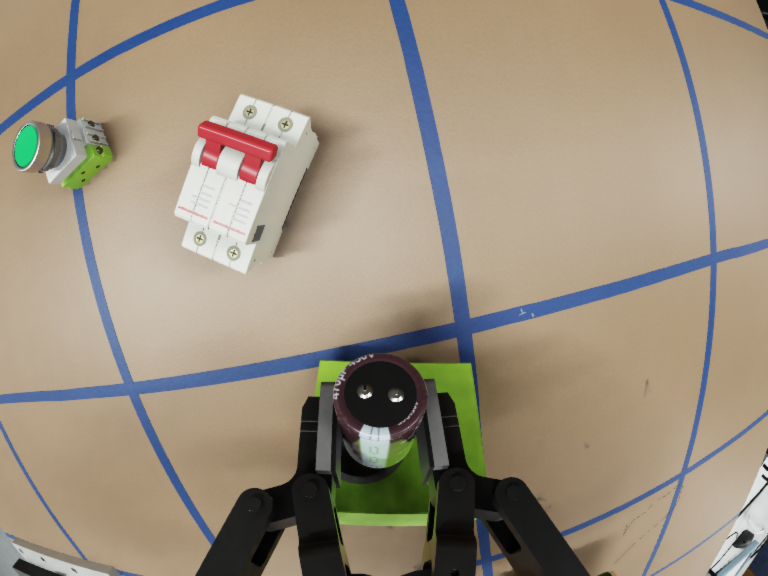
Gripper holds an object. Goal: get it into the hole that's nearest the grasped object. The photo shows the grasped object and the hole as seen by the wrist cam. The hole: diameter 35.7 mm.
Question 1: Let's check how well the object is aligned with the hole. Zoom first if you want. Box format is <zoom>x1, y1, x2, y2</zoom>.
<zoom>280, 330, 460, 510</zoom>
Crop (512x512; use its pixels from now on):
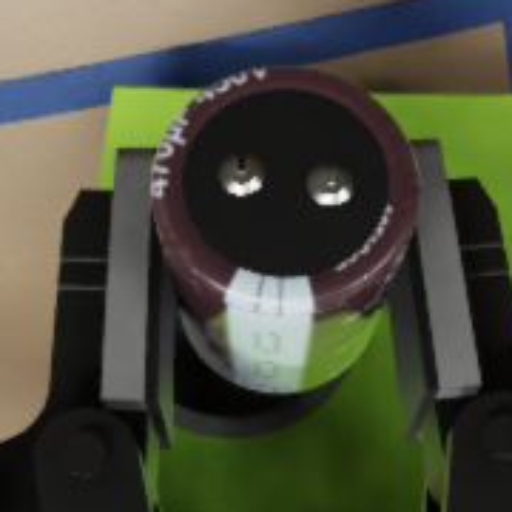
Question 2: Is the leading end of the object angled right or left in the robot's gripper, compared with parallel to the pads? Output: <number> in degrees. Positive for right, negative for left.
0
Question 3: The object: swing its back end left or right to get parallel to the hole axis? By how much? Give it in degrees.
0 deg
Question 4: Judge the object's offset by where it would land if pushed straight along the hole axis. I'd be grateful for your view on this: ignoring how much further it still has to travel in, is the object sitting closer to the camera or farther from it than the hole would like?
closer
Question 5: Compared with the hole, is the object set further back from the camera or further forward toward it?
Further forward
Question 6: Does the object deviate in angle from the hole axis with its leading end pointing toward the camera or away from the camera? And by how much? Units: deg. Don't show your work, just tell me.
Away, 7 deg
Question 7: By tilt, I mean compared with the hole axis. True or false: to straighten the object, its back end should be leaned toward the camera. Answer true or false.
false
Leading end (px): (278, 300)
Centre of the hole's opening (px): (231, 316)
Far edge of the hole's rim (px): (229, 223)
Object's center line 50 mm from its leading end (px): (285, 180)
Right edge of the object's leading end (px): (376, 295)
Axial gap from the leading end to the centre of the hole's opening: 11.9 mm
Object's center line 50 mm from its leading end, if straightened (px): (281, 135)
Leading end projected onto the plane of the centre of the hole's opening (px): (278, 327)
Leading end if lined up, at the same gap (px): (229, 289)
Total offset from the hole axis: 7.9 mm
